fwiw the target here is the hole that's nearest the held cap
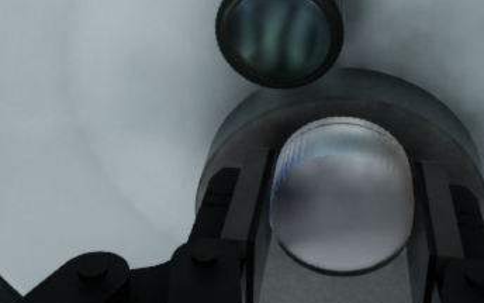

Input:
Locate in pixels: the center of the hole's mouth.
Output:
(341, 224)

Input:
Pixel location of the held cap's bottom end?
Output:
(343, 171)

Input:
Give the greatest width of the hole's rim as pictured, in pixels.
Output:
139

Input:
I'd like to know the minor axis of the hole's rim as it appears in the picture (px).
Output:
108

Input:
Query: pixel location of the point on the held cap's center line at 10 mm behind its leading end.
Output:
(341, 198)

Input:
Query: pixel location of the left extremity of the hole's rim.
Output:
(272, 221)

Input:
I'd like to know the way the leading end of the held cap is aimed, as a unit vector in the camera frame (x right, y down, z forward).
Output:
[0.05, -0.43, 0.90]

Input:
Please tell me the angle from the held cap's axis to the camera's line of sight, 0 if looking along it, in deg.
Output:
37.3

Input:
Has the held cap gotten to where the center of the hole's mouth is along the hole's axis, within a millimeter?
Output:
No

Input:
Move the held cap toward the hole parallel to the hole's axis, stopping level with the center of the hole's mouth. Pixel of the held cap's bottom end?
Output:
(343, 164)

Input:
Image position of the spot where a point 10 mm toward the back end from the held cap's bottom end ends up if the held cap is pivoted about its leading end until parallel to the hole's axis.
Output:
(341, 198)

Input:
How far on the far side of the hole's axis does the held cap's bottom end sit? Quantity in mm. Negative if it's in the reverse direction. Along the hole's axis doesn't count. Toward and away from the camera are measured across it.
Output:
-18.8

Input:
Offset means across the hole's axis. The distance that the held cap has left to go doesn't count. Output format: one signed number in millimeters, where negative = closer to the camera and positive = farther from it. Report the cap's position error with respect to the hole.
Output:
-18.8
